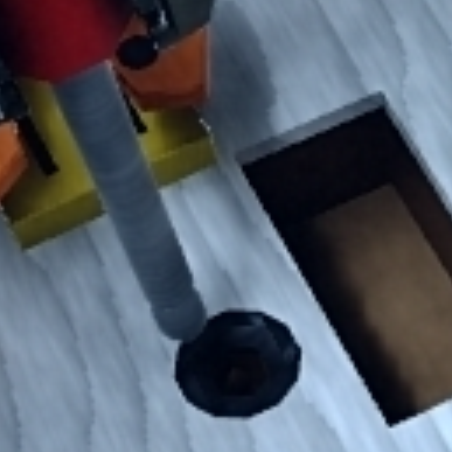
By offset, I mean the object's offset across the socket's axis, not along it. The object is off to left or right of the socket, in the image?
Left
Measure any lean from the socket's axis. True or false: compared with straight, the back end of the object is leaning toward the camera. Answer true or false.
true
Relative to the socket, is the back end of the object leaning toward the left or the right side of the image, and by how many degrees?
Toward the left side, 3 degrees
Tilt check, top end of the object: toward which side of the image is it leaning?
Left
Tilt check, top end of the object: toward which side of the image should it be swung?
Right
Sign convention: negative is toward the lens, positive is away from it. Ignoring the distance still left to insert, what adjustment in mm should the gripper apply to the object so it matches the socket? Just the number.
-3
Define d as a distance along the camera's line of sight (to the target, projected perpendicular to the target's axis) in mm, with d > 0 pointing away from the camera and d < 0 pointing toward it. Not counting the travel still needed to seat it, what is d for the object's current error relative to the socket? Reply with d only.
3
